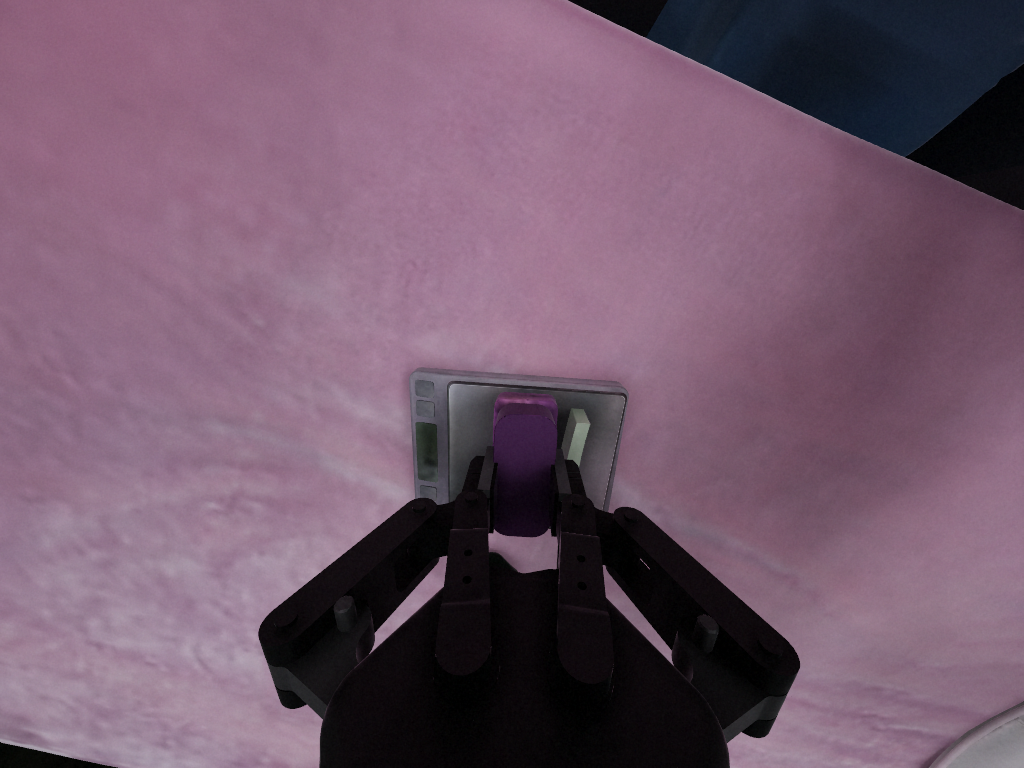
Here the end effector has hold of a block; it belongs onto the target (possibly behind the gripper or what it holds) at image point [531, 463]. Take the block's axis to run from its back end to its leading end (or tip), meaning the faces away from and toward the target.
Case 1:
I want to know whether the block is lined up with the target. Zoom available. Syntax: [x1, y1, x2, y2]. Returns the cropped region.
[330, 270, 740, 680]
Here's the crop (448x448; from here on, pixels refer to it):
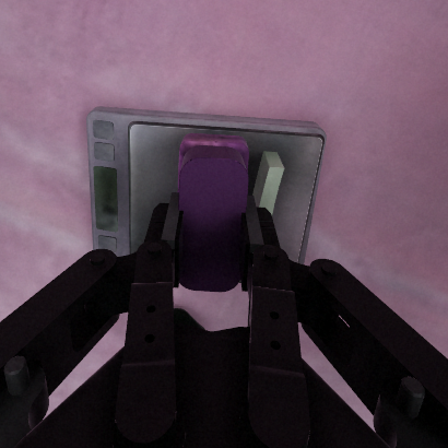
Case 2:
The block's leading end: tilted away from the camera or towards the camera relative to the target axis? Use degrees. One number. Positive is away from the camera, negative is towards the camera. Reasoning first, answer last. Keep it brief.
If it were straight, the block would be seen about 30° from end-on
It's seen about 21° from end-on
Its back end leans 30 - 21 = 9° towards the camera, so its leading end points away from the camera
=> 9
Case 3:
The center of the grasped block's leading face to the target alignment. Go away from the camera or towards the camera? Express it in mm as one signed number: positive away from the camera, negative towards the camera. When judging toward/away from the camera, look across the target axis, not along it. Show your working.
Leading end at [211, 192], target at [219, 211]
Gap along the axis ≈ 7.8 mm
Pushed straight on, it lands at [211, 185]
Its miss has a component of 26.4 px towards the camera
Scale that way ≈ 1.59 px/mm
Offset = 26.4 / 1.59 = 16.6 mm
=> 16.6
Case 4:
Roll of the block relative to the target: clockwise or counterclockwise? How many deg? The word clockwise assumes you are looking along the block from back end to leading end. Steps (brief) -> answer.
Across its leading end, its midline runs from [180, 191] to [242, 194]
Matched to the target, that would run from [180, 190] to [242, 194]
So it's rolled about 1° counterclockwise
=> Counterclockwise, 1°
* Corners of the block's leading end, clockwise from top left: [183, 132], [246, 135], [238, 250], [178, 246]
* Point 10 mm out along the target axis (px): [220, 221]
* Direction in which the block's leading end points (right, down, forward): [0.03, -0.18, 0.98]
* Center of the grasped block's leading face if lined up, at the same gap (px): [220, 219]
